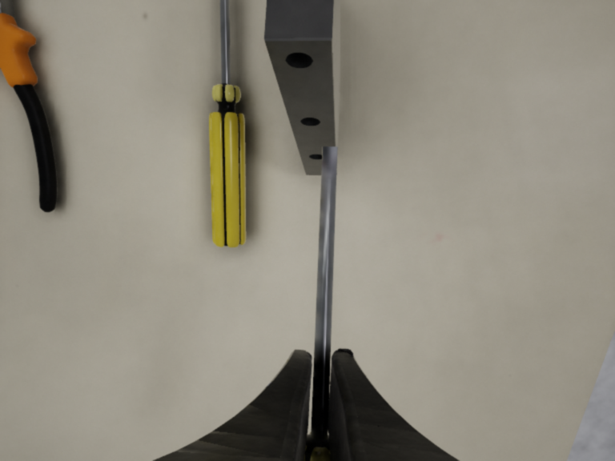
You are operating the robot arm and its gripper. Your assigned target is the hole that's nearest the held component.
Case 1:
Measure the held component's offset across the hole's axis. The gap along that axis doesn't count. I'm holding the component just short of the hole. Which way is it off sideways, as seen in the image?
Right.
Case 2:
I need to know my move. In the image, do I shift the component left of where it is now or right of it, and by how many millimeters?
Left of it, 6.9 mm
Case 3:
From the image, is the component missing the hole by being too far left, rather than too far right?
No
